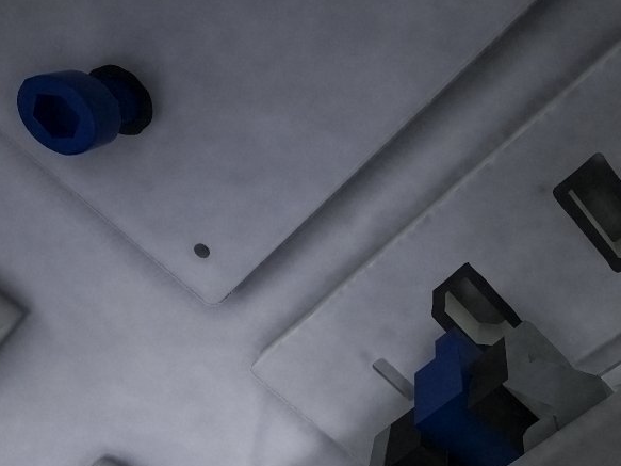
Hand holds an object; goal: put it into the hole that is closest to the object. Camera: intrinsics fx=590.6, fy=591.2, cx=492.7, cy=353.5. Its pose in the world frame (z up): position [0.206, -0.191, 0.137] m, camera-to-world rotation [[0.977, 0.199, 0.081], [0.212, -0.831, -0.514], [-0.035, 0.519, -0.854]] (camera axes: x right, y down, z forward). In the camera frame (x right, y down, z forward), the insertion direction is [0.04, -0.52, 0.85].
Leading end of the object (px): (466, 358)
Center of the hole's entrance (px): (476, 318)
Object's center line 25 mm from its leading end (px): (475, 435)
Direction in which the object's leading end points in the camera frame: [-0.11, -0.58, 0.81]
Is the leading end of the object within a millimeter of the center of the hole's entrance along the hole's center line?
No
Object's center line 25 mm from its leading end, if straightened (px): (456, 428)
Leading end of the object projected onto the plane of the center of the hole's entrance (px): (468, 340)
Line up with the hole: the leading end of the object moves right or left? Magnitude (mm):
Right, 1 mm
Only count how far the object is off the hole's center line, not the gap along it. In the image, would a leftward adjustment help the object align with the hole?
No
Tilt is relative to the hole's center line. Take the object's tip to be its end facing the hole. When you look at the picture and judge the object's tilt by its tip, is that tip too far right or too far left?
The tip is too far left.
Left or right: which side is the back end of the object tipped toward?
Right
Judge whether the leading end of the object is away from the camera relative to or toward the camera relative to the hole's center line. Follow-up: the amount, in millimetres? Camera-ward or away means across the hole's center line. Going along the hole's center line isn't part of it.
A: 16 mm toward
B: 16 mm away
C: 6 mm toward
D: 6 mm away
D
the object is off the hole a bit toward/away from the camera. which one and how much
away, 6 mm
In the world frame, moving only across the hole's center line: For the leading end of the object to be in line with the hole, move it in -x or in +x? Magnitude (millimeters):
+x, 1 mm
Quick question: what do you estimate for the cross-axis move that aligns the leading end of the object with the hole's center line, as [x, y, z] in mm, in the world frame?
[0.6, 6.2, 0.0]
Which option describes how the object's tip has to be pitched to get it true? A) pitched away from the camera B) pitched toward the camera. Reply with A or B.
A
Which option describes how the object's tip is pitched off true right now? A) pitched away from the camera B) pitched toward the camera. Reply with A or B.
B
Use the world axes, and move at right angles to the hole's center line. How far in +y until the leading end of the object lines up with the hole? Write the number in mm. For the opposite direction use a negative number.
+6
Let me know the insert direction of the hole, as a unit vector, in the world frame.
[0.00, 0.00, -1.00]
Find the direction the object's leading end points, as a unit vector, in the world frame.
[-0.15, 0.04, -0.99]
